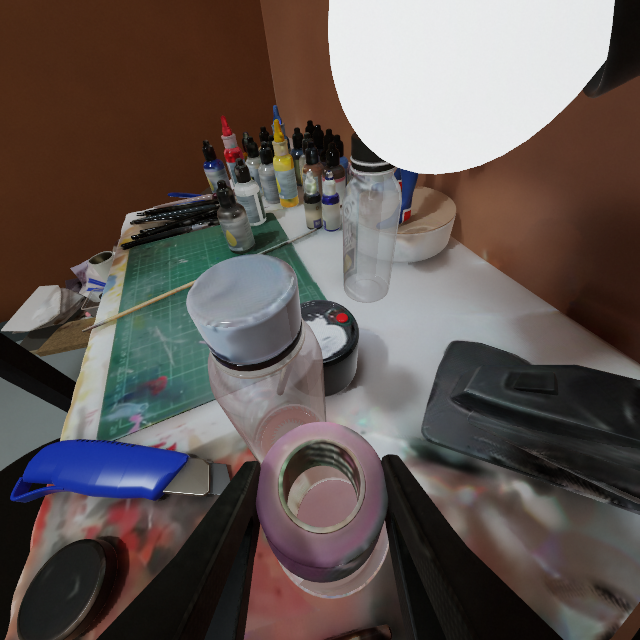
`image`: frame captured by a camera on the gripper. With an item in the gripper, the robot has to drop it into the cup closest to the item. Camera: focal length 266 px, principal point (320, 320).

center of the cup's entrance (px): (329, 511)
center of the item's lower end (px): (322, 501)
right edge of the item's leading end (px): (381, 502)
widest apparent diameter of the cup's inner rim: 146 px
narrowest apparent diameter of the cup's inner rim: 118 px
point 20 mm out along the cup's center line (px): (327, 505)
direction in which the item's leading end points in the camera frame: [0.02, 0.81, 0.59]

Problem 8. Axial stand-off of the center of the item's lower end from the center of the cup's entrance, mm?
Hard to tell from nearly end-on: about 28 to 43 mm. A side view would help.
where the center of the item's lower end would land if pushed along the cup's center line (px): (327, 513)

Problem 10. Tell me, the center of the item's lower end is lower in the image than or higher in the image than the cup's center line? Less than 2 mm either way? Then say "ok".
ok

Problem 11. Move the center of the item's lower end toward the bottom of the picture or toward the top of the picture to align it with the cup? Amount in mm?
up, 1 mm

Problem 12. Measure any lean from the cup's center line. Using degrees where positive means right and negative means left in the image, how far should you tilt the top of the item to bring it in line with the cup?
-3°

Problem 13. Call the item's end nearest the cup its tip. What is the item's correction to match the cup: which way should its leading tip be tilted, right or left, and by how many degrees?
Right, 3 degrees

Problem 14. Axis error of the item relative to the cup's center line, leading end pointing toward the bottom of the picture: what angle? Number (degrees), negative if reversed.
12

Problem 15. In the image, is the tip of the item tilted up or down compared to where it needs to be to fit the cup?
down
